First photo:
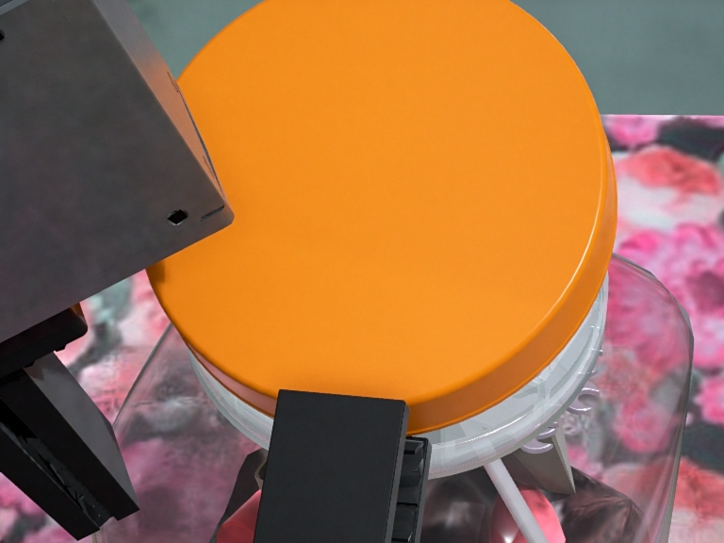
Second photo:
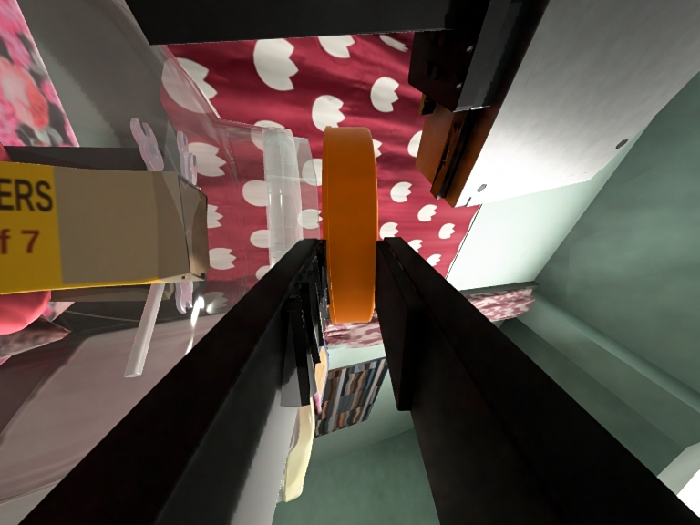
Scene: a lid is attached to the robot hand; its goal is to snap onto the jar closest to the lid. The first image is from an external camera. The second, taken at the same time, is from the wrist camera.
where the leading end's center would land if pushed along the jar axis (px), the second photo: [302, 232]
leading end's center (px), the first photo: [381, 212]
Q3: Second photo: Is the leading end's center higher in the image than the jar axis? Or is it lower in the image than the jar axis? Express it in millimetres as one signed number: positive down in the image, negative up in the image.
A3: -1.1
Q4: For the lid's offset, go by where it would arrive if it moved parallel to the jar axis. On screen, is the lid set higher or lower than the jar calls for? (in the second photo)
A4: higher
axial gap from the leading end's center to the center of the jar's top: 19.6 mm
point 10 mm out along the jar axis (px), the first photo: [390, 232]
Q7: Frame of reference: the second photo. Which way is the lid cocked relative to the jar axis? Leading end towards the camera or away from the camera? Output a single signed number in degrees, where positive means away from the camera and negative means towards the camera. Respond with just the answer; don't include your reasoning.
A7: 20
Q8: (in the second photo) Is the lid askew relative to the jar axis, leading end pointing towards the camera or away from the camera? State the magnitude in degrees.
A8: away, 20°
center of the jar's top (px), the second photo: [301, 233]
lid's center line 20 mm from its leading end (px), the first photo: [366, 180]
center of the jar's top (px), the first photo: [391, 257]
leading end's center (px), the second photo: [333, 232]
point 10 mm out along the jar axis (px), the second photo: [317, 233]
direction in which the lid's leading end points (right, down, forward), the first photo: [0.19, 0.35, 0.92]
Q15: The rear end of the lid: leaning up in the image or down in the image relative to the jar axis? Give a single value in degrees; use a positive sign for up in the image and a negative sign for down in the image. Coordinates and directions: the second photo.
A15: 1
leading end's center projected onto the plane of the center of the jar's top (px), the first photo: [383, 263]
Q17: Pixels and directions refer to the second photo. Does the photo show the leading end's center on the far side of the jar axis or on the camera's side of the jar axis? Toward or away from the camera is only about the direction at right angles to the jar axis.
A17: camera's side
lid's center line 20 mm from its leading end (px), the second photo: [364, 231]
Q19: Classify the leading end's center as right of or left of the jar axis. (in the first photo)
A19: left
